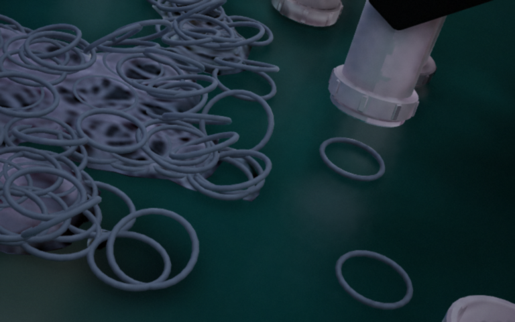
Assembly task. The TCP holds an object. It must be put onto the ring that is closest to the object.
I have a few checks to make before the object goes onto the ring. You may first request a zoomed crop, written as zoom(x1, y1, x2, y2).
zoom(220, 10, 480, 270)
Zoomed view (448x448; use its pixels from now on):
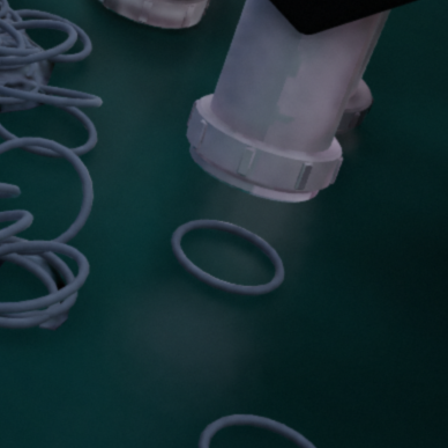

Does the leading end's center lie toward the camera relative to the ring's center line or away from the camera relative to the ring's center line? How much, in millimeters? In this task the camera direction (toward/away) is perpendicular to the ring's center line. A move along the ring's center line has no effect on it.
0 mm

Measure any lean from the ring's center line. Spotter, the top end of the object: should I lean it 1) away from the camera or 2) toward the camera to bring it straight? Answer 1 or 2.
2

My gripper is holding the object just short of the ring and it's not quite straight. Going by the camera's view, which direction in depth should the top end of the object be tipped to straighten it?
Toward the camera

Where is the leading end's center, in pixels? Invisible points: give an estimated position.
(252, 172)

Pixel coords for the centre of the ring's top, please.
(229, 253)

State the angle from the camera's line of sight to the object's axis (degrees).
71.1°

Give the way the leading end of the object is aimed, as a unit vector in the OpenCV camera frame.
[-0.28, 0.87, 0.41]

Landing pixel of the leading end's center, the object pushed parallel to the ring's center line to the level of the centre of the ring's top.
(221, 249)

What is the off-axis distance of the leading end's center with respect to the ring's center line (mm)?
2 mm
